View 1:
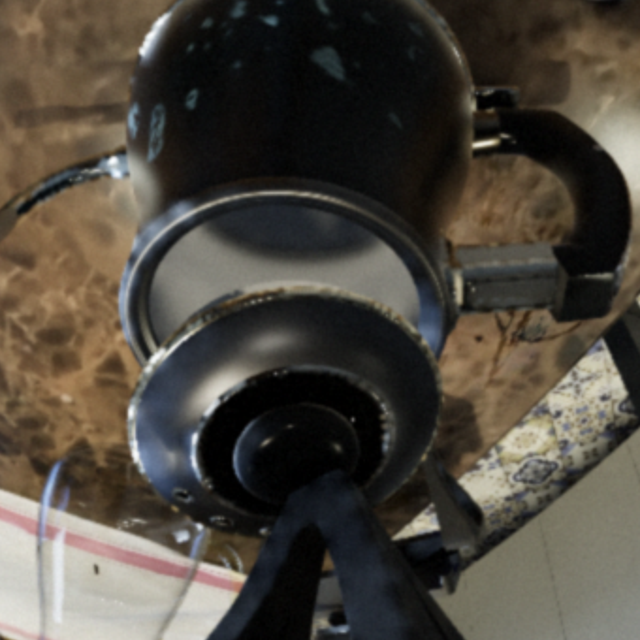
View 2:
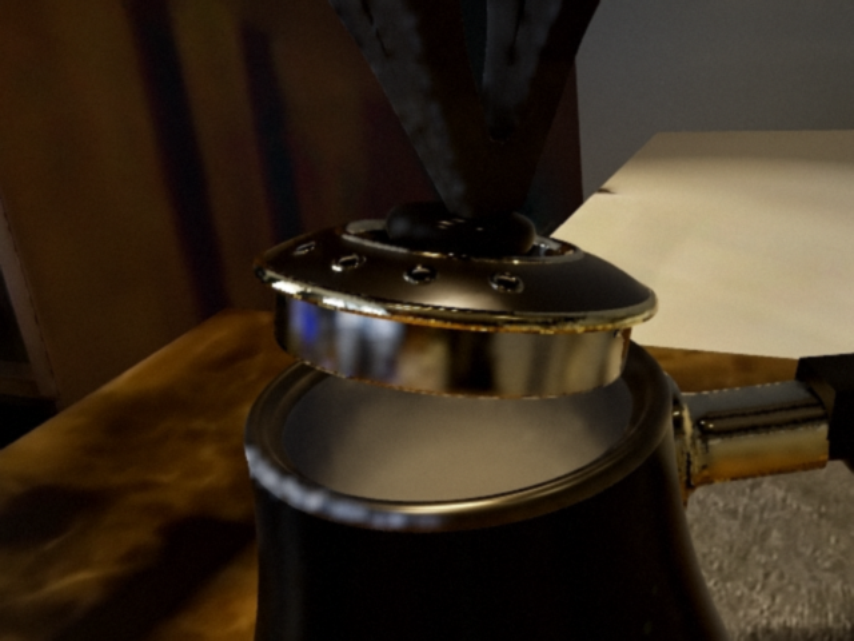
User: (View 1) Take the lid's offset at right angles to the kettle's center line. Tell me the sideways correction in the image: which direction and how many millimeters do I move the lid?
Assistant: Left, 1.1 mm
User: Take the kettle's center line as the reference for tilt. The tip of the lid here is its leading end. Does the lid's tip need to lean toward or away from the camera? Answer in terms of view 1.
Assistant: It needs to lean toward the camera.
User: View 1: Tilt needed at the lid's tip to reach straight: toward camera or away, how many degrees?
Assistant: Toward, 12°
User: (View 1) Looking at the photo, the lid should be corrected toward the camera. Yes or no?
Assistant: Yes
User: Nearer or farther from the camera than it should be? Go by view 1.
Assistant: farther
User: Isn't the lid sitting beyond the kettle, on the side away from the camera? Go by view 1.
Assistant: Yes
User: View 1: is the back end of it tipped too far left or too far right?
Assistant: right
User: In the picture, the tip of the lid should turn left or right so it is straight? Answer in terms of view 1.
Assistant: right
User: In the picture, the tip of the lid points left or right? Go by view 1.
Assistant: left
